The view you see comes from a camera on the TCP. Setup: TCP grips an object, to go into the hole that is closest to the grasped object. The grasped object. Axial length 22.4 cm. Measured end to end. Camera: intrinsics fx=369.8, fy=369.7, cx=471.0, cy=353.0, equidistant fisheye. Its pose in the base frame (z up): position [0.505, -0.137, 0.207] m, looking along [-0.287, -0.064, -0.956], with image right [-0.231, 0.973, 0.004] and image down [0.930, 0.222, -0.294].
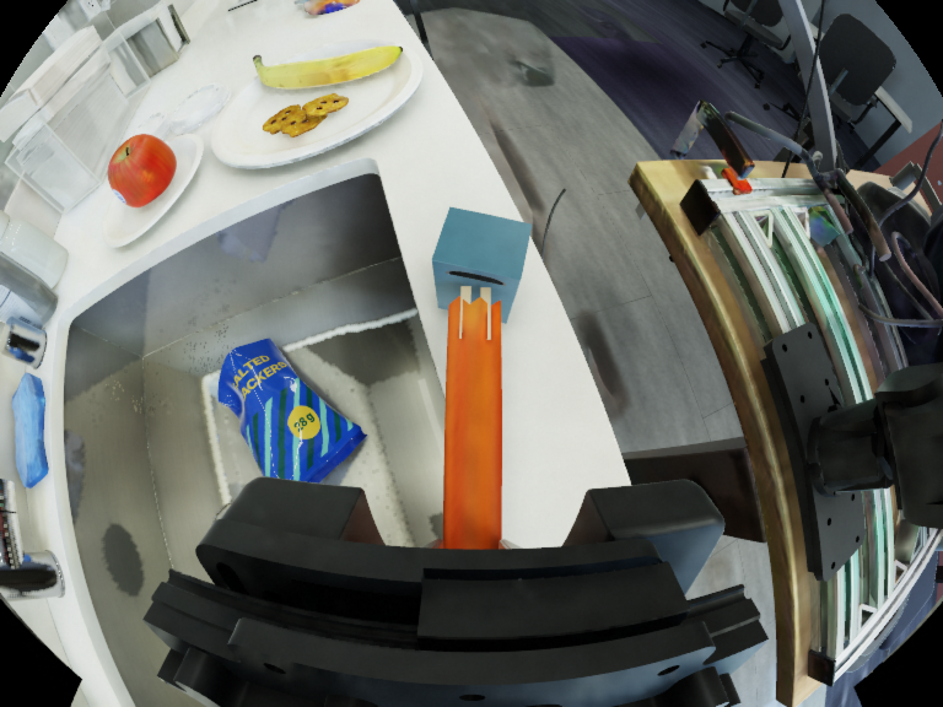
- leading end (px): (475, 287)
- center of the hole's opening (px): (475, 276)
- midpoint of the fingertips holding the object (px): (470, 547)
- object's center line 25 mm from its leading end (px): (475, 334)
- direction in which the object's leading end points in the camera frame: [0.02, -0.95, 0.30]
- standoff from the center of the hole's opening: 1 mm
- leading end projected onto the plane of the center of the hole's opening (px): (476, 285)
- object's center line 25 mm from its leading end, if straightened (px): (463, 333)
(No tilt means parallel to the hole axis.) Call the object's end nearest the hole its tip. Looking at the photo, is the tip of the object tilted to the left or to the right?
To the left.
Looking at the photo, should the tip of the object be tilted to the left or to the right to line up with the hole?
To the right.
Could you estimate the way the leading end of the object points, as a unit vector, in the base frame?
[-0.98, -0.22, -0.01]
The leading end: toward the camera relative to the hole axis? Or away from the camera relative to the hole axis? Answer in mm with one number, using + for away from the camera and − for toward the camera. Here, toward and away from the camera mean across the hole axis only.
+9
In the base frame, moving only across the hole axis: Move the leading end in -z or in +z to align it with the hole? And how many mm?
9 mm +z
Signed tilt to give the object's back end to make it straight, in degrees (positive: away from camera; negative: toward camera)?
+2°
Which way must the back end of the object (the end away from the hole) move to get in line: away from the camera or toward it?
Away from the camera
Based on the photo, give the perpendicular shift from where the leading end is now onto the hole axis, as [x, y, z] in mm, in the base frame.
[0.0, -0.4, 8.7]
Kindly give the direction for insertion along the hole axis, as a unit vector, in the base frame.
[-1.00, 0.00, 0.00]
